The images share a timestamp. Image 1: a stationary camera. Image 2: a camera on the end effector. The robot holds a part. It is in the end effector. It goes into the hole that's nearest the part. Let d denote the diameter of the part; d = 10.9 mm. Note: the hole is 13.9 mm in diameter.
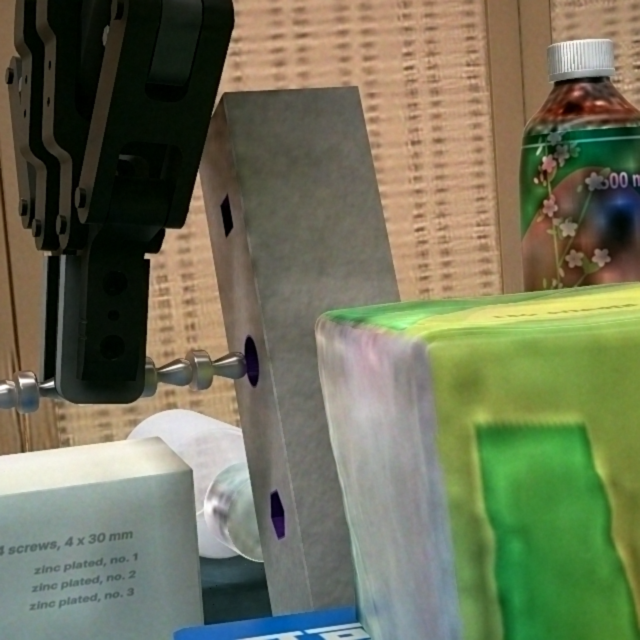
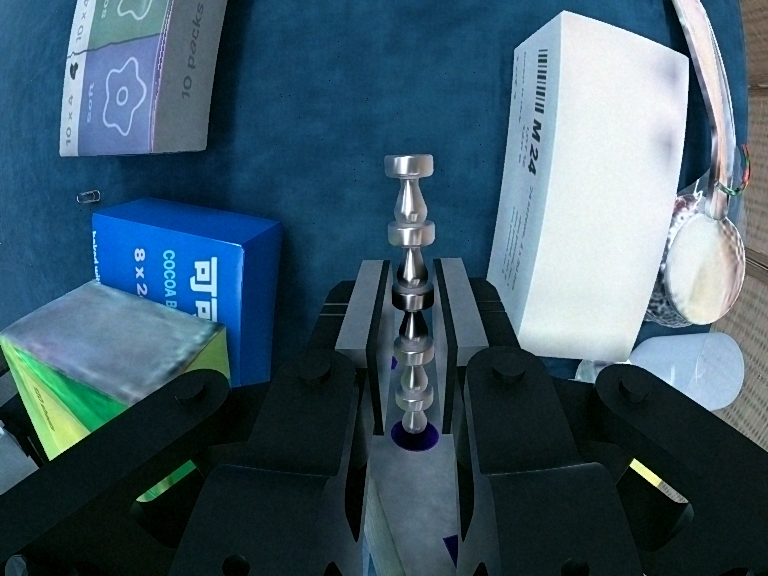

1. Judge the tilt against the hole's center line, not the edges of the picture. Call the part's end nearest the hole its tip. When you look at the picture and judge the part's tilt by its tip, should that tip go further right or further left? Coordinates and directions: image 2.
The tip should go further left.

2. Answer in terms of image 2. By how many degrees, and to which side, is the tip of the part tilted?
6° to the right
